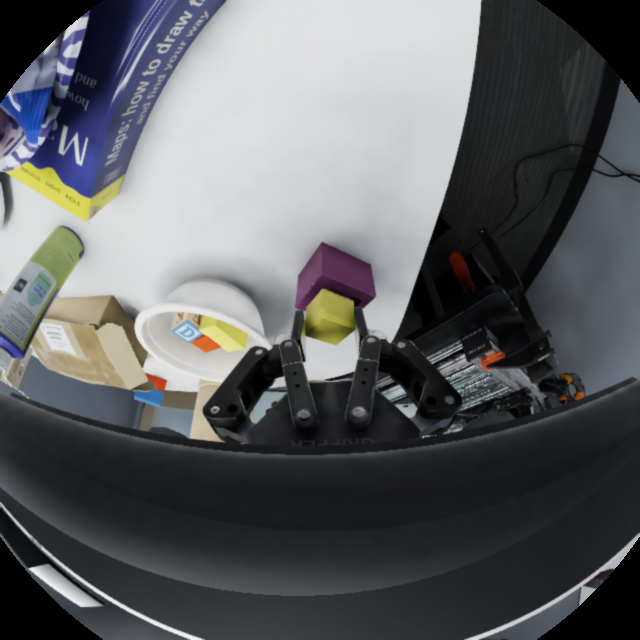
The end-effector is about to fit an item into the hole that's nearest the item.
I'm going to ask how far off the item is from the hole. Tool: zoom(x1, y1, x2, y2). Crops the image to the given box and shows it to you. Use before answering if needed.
zoom(260, 240, 390, 370)
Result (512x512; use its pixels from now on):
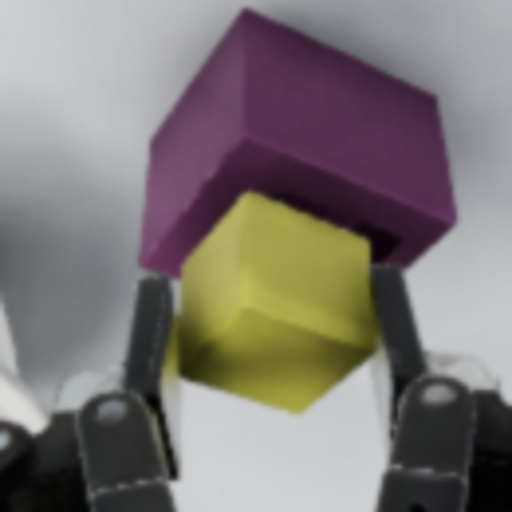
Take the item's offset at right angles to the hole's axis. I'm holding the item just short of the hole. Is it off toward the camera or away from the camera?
It's off toward the camera.
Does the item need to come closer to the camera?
No.
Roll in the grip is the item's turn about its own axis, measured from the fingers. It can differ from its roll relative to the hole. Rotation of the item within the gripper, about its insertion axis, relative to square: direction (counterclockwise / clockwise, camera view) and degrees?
clockwise, 34°
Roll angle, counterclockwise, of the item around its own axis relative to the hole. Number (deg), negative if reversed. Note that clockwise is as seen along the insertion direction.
-1
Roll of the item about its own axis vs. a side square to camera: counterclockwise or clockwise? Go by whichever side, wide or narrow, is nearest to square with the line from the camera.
Clockwise
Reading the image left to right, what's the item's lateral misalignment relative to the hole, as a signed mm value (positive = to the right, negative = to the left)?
-7.1 mm
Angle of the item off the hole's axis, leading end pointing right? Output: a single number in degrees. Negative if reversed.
1
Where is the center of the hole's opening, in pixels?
(308, 253)
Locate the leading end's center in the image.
(274, 251)
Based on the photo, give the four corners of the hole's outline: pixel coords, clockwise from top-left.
(282, 189), (405, 239), (330, 309), (213, 268)
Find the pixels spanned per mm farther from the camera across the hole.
3.0
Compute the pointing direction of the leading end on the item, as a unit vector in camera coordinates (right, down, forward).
[0.02, -0.81, 0.58]
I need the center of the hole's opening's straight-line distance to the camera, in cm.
22.4 cm
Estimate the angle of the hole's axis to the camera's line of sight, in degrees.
51°
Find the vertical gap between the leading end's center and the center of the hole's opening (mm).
7.3 mm
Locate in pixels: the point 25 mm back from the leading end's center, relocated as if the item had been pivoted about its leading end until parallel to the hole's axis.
(275, 353)
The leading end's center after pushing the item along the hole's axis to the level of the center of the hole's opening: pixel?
(274, 223)
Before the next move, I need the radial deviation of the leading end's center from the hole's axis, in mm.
12.3 mm
